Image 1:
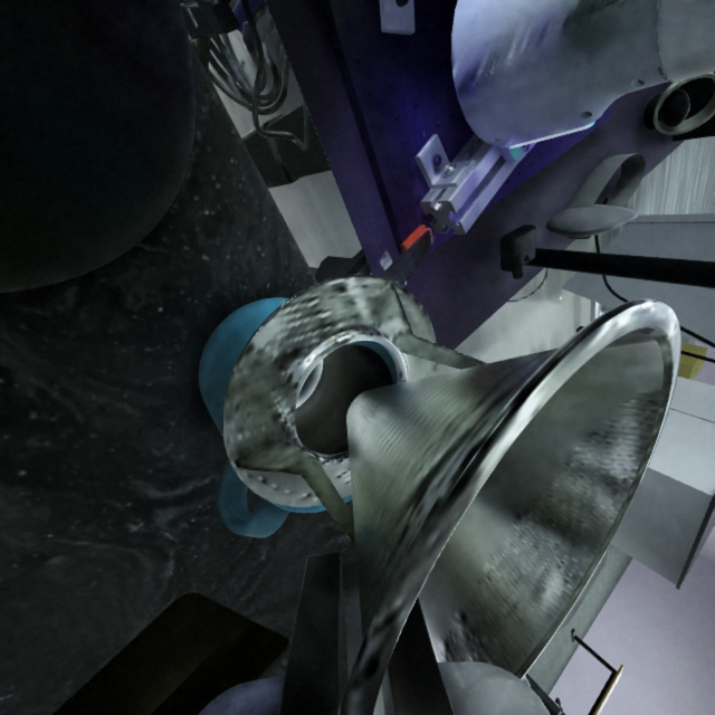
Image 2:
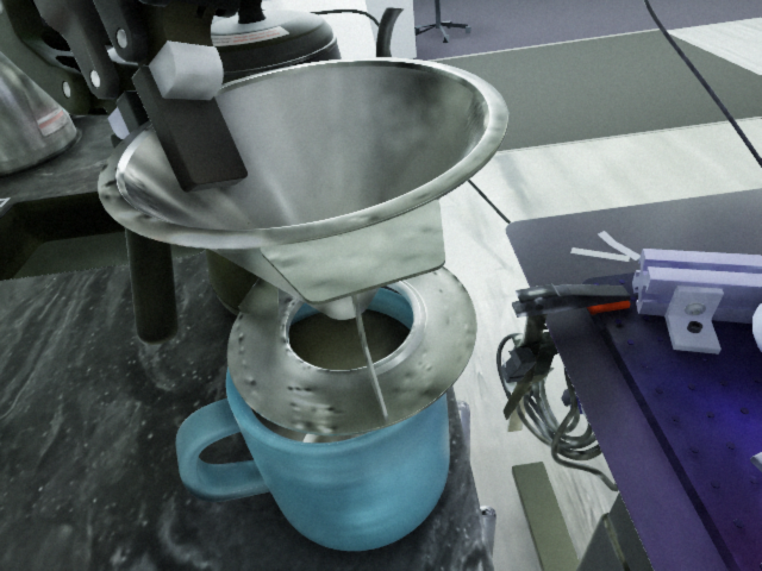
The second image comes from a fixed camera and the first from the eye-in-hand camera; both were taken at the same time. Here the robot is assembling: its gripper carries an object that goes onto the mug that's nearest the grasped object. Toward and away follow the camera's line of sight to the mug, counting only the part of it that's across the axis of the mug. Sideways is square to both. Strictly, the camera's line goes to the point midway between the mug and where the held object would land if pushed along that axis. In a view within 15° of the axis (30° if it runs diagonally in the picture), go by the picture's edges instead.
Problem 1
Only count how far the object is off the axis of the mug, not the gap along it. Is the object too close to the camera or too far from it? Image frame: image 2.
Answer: Too far
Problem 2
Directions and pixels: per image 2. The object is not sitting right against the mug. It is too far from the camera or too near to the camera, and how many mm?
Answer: Too far from the camera, by 11 mm.
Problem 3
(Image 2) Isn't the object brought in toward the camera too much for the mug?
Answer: No
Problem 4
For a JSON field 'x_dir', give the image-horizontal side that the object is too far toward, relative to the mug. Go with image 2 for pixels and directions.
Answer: right
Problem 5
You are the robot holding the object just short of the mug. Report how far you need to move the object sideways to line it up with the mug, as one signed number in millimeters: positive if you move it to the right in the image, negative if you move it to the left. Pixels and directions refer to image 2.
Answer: -10 mm
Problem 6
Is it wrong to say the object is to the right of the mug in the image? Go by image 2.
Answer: No
